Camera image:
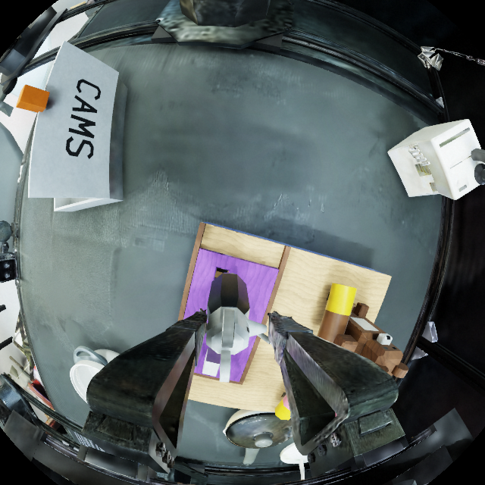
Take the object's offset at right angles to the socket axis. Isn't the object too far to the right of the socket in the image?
Yes
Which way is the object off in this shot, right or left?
It's off to the right.
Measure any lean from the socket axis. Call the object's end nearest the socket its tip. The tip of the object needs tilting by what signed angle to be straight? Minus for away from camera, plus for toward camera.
-8.1°
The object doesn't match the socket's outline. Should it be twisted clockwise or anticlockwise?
clockwise
